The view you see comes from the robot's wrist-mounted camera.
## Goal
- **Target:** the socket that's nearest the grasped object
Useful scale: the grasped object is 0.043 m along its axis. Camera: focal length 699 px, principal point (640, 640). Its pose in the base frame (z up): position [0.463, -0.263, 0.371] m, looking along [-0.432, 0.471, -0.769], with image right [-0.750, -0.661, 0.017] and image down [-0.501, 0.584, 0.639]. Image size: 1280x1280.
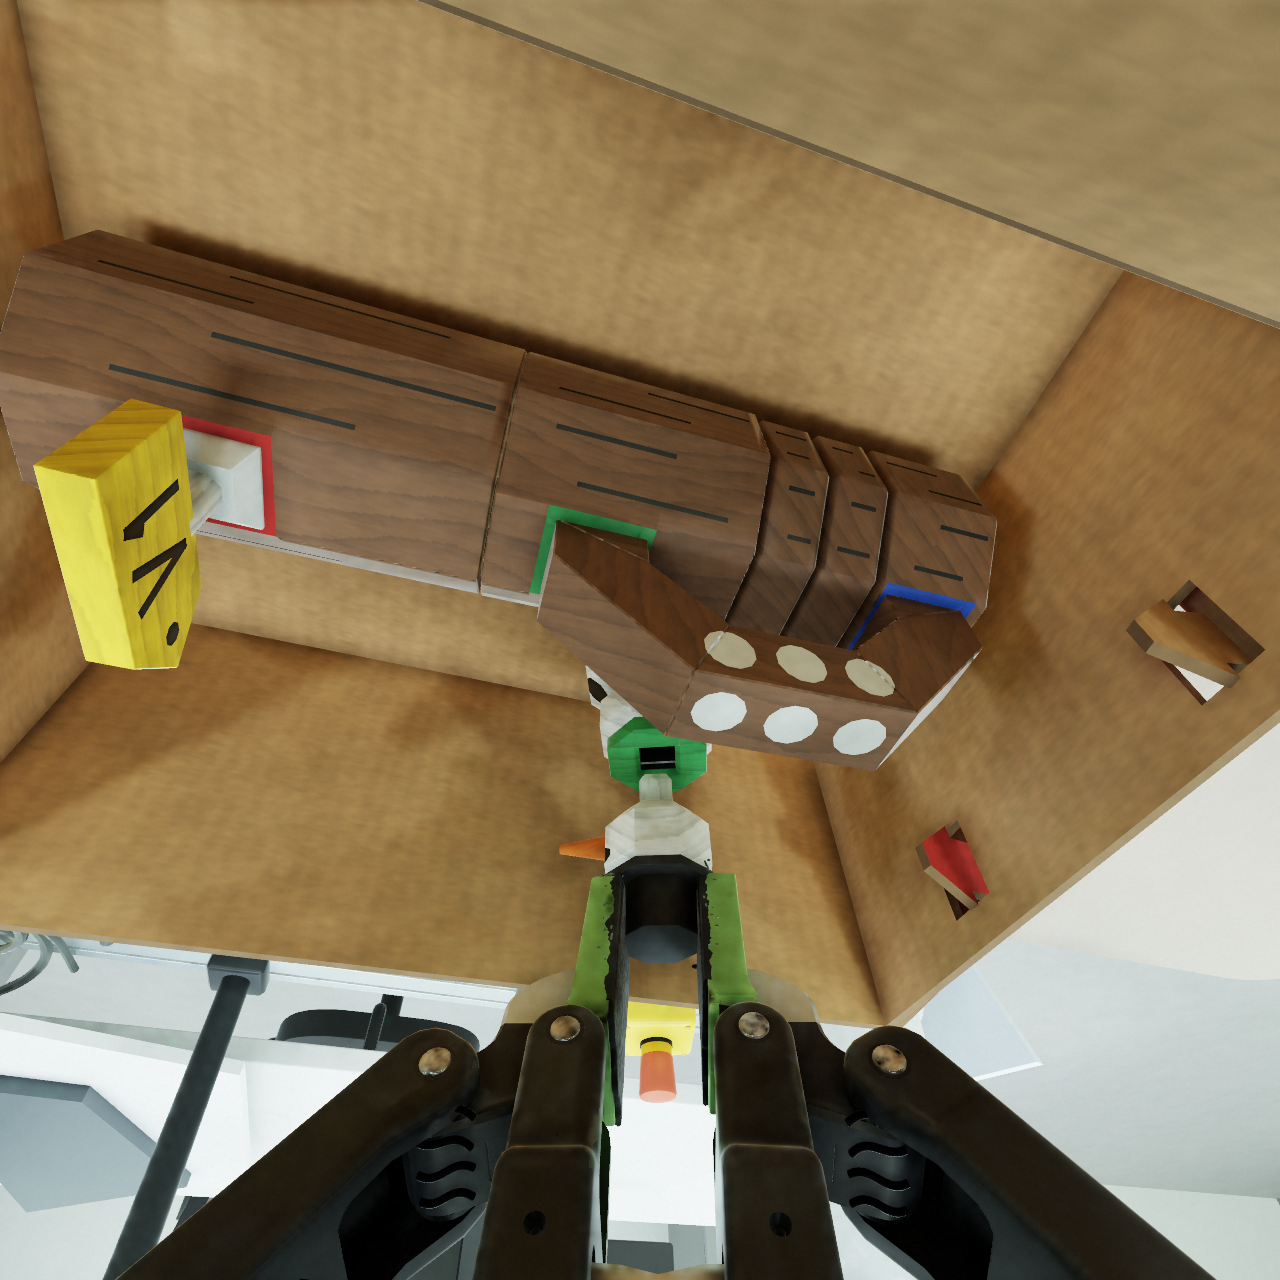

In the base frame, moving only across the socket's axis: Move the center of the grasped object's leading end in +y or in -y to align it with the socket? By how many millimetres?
-y, 3.3 mm
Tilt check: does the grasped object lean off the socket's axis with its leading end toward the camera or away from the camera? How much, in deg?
toward, 1°
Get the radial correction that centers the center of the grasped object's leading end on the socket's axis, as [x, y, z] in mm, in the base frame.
[2.1, -3.3, 0.0]
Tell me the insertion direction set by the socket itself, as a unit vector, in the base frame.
[0.00, 0.00, -1.00]
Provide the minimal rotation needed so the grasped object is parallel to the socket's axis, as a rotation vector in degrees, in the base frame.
[1, 0, 0]
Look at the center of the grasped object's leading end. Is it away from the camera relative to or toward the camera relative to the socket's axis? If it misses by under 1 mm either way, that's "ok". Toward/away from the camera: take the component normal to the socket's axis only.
away
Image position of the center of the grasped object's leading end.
(655, 779)
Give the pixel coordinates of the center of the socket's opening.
(657, 761)
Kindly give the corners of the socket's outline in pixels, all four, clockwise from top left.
(636, 749), (677, 747), (678, 773), (638, 775)
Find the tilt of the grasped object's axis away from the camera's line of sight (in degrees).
52°
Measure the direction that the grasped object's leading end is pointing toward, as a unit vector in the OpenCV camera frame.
[-0.01, -0.65, 0.76]
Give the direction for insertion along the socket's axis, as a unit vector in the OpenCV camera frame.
[-0.02, -0.64, 0.77]
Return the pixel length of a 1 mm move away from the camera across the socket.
2.6
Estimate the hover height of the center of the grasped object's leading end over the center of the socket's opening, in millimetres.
2.7 mm
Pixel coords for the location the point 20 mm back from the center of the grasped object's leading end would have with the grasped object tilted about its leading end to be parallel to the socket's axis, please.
(658, 847)
